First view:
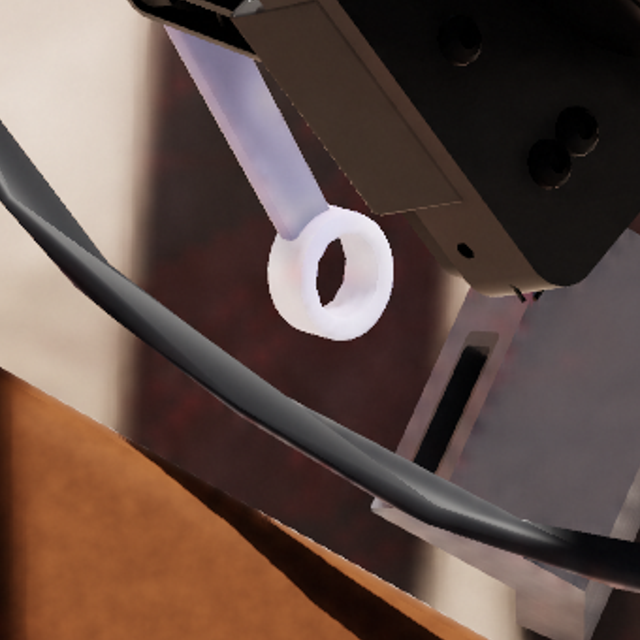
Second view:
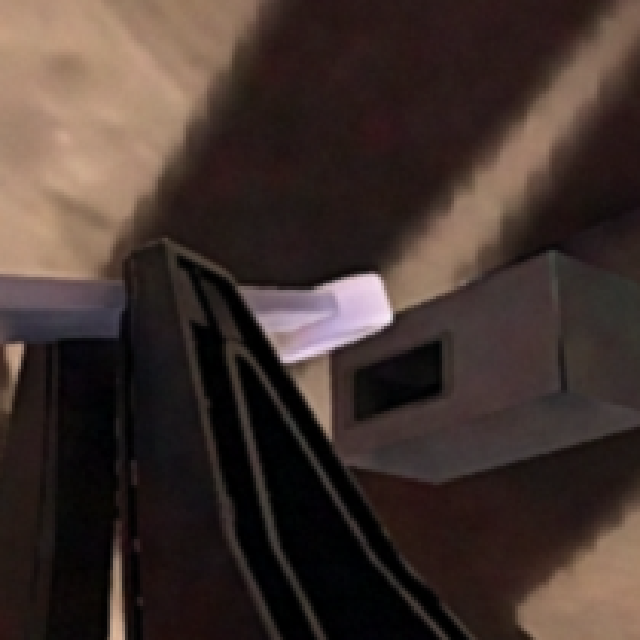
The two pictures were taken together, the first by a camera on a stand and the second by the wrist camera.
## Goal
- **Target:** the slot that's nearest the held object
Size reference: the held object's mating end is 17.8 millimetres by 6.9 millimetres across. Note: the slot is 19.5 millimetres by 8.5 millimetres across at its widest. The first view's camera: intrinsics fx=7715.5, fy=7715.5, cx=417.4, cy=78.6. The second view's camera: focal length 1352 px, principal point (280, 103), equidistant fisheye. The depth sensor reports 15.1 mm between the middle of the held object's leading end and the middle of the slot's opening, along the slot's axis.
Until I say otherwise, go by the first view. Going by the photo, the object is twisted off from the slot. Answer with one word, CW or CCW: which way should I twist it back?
CW
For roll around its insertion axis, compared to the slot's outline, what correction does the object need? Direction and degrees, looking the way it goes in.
Clockwise 8°
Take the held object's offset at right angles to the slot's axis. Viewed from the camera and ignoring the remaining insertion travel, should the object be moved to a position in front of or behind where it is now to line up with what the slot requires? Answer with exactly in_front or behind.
in_front
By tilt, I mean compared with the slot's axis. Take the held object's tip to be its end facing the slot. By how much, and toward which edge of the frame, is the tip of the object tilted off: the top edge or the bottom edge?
27° toward the bottom edge
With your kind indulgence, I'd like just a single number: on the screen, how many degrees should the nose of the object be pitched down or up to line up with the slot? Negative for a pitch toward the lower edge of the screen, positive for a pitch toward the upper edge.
+27°
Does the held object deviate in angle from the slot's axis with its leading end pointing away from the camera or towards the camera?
Away
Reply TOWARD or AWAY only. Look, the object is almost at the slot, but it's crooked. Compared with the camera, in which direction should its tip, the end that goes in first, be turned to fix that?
TOWARD
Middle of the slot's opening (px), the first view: (449, 409)
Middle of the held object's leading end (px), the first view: (358, 321)
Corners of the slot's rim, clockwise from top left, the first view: (465, 346), (492, 344), (434, 474), (407, 474)
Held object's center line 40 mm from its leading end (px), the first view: (235, 93)
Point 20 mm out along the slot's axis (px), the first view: (327, 342)
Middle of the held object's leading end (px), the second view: (349, 318)
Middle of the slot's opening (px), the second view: (396, 381)
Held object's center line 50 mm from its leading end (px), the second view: (195, 322)
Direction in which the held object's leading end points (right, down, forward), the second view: [0.38, 0.14, 0.91]
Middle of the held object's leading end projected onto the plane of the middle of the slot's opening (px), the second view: (421, 339)
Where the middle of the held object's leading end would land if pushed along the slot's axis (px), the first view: (450, 372)
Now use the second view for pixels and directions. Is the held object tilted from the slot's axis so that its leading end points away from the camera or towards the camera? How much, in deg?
Away, 30°
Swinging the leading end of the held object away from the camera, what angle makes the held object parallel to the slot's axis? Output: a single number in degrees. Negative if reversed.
-30
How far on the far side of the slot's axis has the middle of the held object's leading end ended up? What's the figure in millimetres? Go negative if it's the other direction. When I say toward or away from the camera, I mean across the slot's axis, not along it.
-2.7
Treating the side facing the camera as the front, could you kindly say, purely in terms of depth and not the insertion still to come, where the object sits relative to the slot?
In front of it
